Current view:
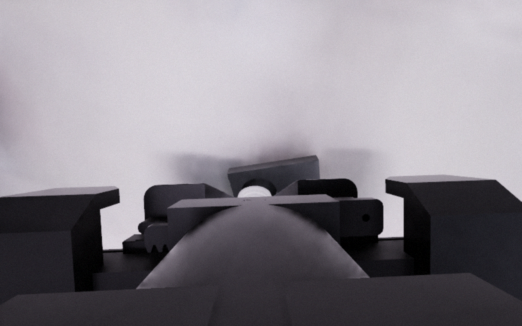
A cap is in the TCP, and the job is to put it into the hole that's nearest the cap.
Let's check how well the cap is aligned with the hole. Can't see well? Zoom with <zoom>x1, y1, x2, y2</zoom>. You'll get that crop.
<zoom>210, 150, 310, 250</zoom>
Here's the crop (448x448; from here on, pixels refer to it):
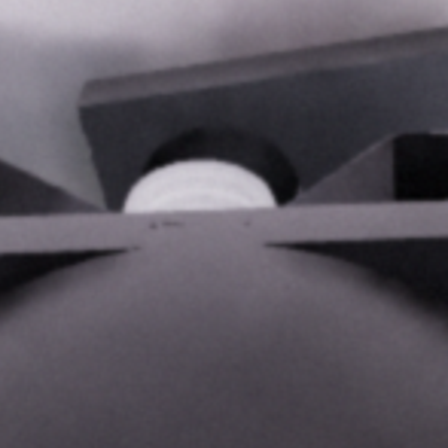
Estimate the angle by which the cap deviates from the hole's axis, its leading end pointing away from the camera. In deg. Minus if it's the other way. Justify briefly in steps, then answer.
If it were straight, the cap would be seen about 35° from end-on
It's seen about 50° from end-on
Its back end leans 50 - 35 = 15° farther from the camera, so its leading end points closer to the camera
Answer: -15
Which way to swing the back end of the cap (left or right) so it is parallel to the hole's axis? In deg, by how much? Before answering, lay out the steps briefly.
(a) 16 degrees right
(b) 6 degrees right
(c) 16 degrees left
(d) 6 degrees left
Leading end at (200, 210)
10 mm back along its center line: (200, 252)
If it were straight, that would be at (195, 242)
The difference has a component of 6.0 px right
At about 5.43 px/mm, that's 6.0 / 5.43 = 1.1 mm
Its back end leans asin(1.1 / 10) = 6° that way, so its leading end points left
Answer: d
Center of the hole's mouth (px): (219, 196)
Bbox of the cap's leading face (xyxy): [124, 158, 275, 257]
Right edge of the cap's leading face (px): (275, 212)
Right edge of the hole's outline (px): (300, 206)
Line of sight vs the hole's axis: 34 degrees
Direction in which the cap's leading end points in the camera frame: [-0.04, -0.63, 0.77]
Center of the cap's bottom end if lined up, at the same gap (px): (218, 210)
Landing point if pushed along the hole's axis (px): (202, 197)
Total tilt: 16 degrees
